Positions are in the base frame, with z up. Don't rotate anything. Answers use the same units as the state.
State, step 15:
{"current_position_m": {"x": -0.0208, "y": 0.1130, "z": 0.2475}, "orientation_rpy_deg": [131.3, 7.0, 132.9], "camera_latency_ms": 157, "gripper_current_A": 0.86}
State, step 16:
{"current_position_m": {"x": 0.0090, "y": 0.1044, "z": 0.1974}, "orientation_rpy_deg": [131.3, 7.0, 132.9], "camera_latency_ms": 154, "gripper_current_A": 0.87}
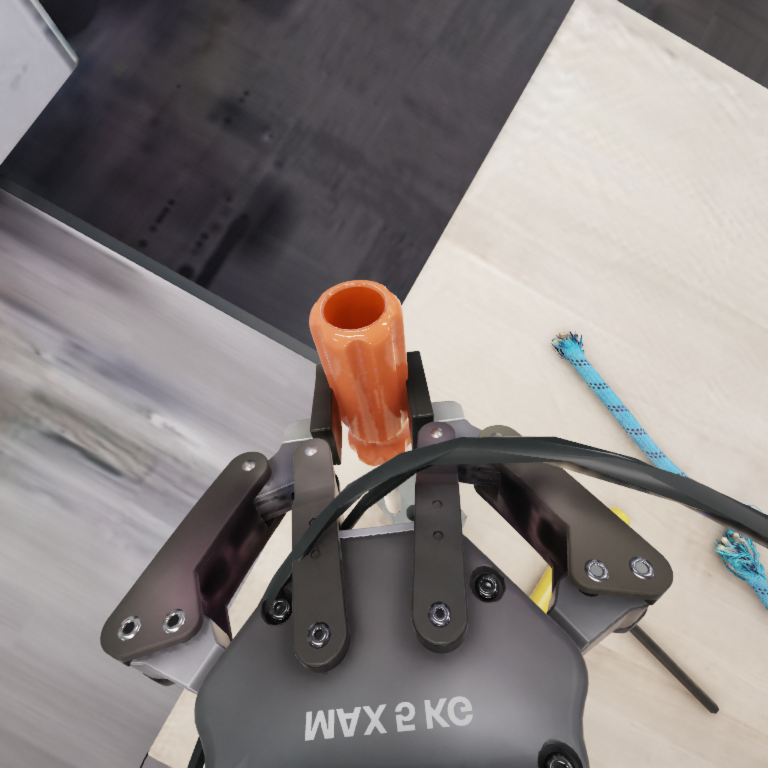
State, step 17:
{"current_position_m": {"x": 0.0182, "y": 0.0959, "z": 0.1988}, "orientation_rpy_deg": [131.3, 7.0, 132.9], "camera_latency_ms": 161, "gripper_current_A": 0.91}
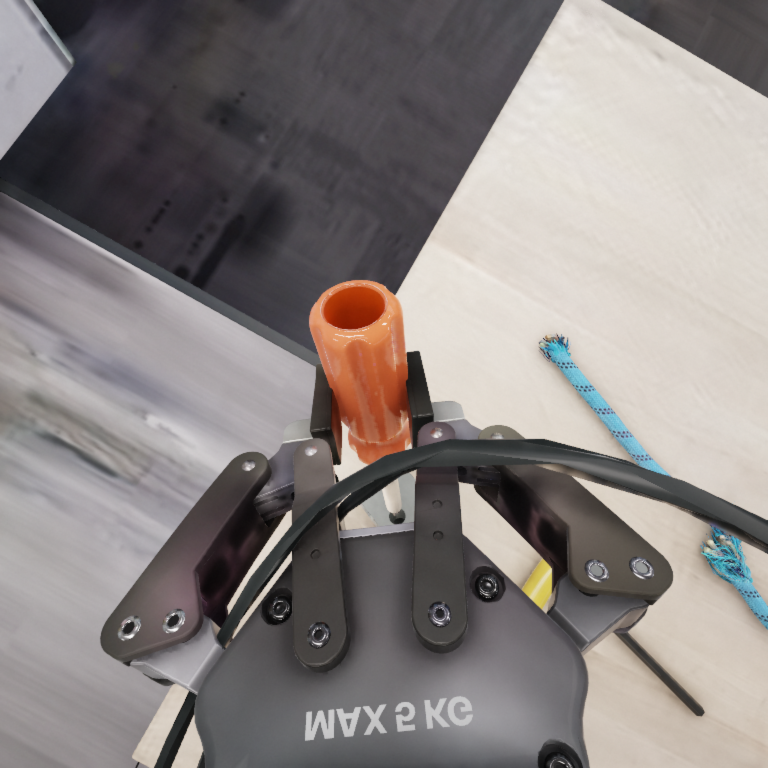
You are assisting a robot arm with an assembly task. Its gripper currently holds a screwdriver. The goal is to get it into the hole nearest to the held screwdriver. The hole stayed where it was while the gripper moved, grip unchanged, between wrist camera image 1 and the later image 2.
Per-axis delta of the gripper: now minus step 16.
{"x": 0.0092, "y": -0.0085, "z": 0.0014}

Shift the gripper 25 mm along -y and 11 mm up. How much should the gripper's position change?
{"x": 0.0000, "y": -0.0250, "z": 0.0110}
